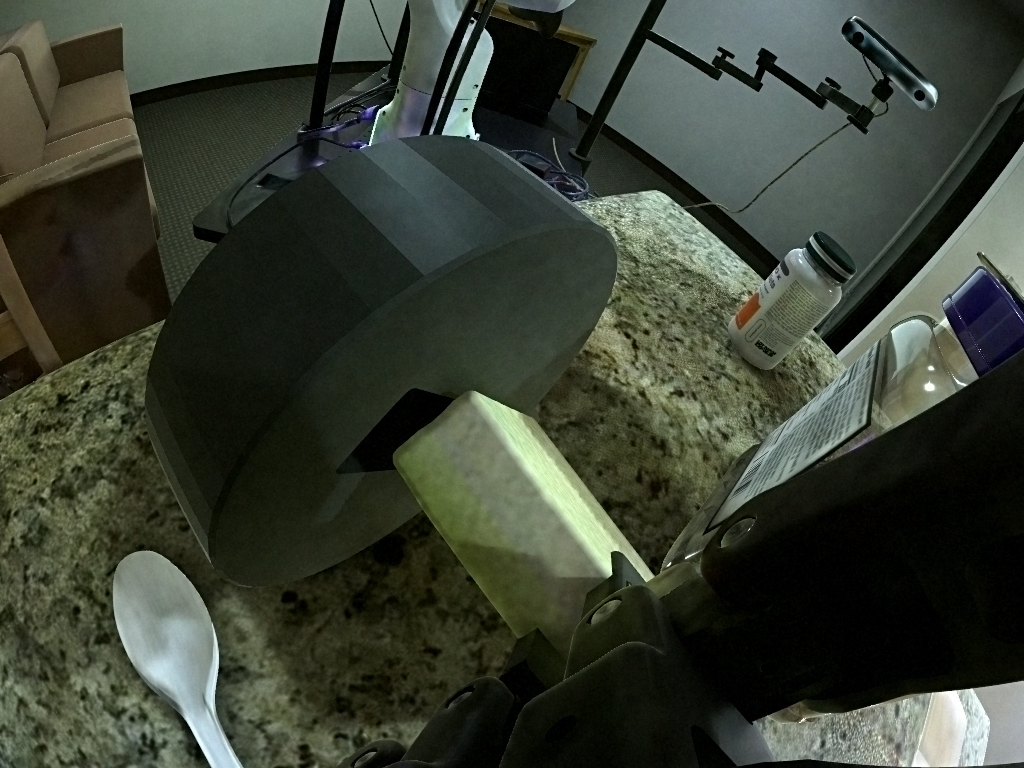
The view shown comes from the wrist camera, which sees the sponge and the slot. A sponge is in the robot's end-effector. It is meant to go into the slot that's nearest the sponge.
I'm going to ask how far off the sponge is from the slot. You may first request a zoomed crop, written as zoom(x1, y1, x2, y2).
zoom(260, 200, 730, 670)
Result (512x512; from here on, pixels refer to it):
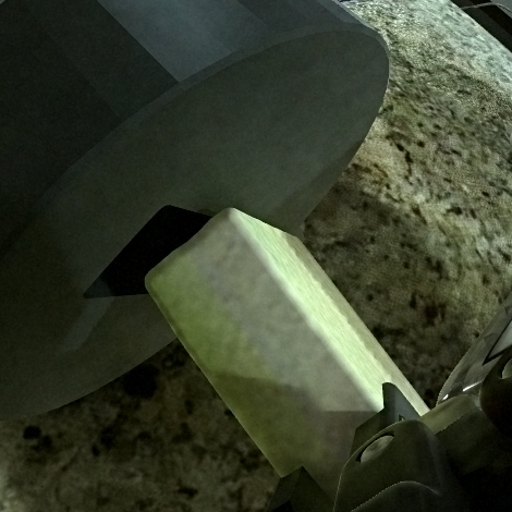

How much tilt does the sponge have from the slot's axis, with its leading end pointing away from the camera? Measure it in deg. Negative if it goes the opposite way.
-1

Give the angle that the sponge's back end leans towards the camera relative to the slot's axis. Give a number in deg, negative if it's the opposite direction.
-1

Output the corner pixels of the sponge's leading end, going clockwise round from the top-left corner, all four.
(135, 275), (226, 201), (296, 234), (240, 277)

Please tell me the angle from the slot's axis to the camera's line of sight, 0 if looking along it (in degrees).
74°

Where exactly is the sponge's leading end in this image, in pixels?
(235, 250)

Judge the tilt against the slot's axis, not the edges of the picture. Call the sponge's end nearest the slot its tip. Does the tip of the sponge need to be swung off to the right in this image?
No.

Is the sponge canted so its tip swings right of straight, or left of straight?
Right

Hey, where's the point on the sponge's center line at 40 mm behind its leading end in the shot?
(337, 388)

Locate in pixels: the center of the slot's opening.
(199, 258)

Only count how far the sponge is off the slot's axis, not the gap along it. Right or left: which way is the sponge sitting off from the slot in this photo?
right

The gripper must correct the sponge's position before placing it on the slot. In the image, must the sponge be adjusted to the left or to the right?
To the left

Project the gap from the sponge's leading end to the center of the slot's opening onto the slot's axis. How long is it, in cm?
0.24 cm

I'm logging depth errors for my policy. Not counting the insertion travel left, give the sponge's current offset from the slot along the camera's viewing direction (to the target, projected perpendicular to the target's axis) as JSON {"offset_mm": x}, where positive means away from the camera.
{"offset_mm": 7.5}

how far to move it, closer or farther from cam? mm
closer, 7.5 mm

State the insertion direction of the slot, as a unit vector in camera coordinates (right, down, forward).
[-0.67, -0.70, 0.25]

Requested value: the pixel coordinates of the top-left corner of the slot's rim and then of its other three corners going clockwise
(164, 203), (271, 232), (217, 286), (77, 299)

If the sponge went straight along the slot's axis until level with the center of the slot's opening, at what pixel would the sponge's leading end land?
(229, 243)

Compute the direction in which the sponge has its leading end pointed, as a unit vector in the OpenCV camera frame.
[-0.59, -0.77, 0.25]

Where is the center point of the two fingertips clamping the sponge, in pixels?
(369, 450)

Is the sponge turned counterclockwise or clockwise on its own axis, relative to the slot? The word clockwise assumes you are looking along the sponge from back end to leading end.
Clockwise

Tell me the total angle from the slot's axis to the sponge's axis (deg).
6°
